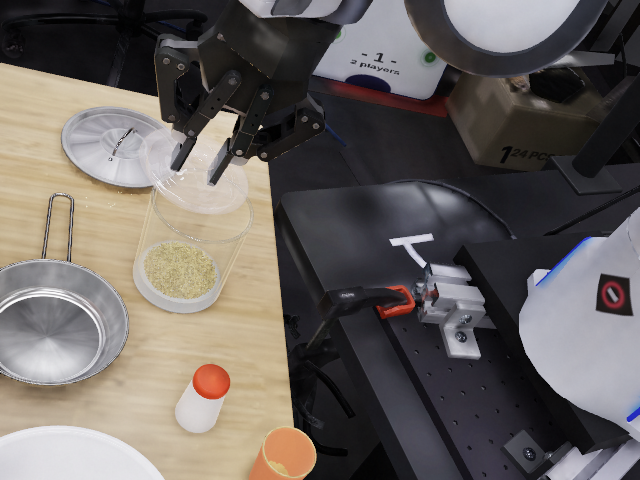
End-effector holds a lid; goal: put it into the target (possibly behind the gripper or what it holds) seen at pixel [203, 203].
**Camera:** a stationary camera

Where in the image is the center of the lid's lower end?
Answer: (190, 179)
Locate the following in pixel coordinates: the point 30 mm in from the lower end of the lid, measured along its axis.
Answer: (205, 153)
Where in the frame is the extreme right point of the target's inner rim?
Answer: (250, 219)
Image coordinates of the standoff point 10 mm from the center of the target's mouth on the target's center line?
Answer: (206, 195)
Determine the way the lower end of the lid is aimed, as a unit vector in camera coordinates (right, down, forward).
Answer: [-0.49, 0.63, 0.60]
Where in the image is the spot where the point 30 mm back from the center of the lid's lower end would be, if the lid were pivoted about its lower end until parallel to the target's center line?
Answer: (199, 152)
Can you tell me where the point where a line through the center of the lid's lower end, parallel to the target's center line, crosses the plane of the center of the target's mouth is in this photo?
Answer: (184, 195)
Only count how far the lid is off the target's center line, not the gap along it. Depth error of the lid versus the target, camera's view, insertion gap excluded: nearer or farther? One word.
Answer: farther
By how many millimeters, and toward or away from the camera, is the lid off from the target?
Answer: 2.7 mm away from the camera.
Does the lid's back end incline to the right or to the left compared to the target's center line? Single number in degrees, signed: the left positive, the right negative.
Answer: -9
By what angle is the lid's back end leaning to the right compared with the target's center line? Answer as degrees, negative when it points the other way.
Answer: 9
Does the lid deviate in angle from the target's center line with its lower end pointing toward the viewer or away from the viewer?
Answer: Toward
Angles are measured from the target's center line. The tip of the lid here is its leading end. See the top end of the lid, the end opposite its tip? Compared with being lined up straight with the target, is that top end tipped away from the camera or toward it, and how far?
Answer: Away from the camera, 2 degrees.
